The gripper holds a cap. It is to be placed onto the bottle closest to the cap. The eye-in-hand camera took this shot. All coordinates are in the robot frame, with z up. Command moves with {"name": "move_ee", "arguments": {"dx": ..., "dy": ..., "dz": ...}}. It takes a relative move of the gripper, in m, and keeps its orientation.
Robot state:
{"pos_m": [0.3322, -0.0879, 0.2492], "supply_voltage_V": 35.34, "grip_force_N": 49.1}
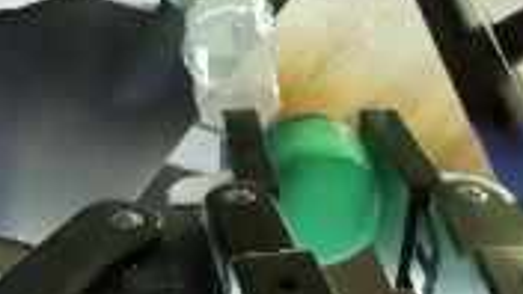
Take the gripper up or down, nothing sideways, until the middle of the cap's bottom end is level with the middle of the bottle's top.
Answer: {"name": "move_ee", "arguments": {"dx": 0.0000, "dy": 0.0000, "dz": -0.0227}}

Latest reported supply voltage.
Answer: 35.34 V

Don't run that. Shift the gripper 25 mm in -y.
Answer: {"name": "move_ee", "arguments": {"dx": 0.0000, "dy": -0.0250, "dz": 0.0000}}
